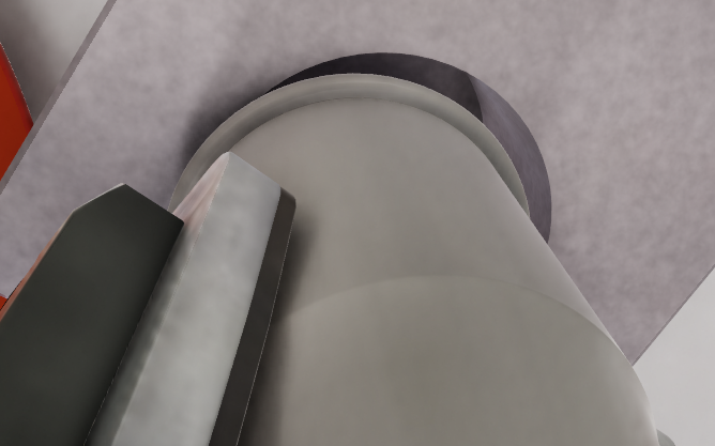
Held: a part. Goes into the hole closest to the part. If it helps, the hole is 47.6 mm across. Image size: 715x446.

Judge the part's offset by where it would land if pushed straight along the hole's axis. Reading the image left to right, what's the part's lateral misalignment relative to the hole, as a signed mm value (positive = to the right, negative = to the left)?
-4.3 mm
